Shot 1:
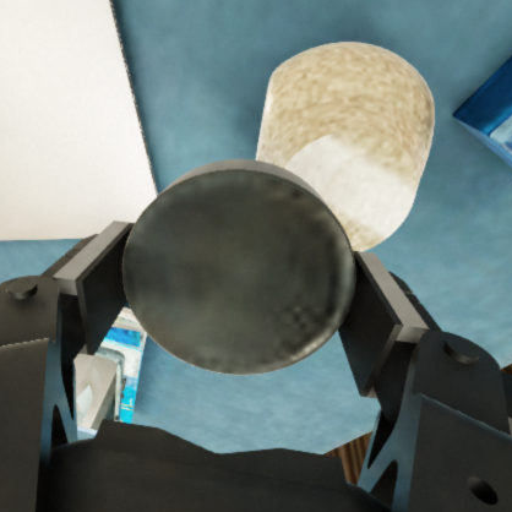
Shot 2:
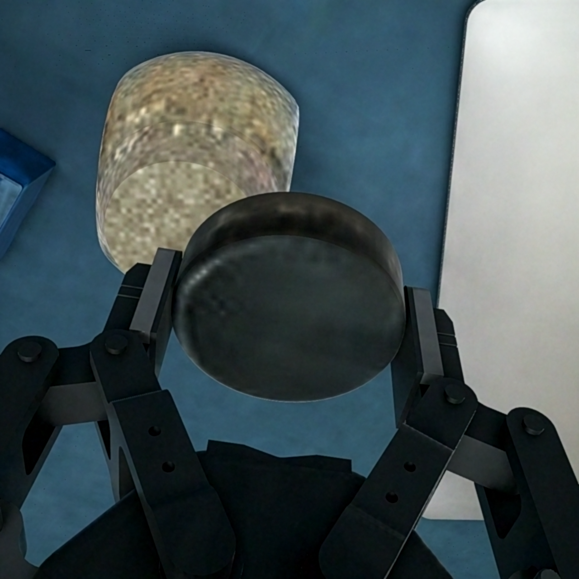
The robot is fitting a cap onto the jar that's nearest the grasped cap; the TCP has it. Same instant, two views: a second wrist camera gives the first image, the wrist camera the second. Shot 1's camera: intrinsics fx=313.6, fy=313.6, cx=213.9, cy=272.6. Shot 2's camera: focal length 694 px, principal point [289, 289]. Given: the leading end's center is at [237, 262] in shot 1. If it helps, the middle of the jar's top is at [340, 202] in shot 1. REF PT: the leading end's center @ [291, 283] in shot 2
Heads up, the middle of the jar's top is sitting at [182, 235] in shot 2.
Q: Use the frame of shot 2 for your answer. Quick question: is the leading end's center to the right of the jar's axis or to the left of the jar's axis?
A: Right
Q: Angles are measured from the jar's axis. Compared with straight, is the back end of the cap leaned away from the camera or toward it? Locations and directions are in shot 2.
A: Away from the camera
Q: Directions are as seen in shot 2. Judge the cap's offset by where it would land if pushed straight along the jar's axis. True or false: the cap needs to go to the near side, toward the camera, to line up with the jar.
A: False
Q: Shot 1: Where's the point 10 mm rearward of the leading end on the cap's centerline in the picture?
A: [235, 276]
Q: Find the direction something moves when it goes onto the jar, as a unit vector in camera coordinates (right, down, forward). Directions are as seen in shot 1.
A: [0.14, -0.61, 0.78]
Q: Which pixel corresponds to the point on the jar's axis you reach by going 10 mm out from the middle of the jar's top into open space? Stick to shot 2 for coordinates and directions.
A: [178, 248]
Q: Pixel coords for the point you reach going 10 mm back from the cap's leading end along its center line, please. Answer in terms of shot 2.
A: [288, 306]
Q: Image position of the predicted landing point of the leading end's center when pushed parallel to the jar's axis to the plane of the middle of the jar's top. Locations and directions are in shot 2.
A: [292, 227]
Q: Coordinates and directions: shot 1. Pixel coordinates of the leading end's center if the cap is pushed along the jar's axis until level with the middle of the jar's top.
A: [244, 210]
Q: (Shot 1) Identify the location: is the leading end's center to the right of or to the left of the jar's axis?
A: Left
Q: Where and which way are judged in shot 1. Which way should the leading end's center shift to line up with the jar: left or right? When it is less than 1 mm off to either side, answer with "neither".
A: Right
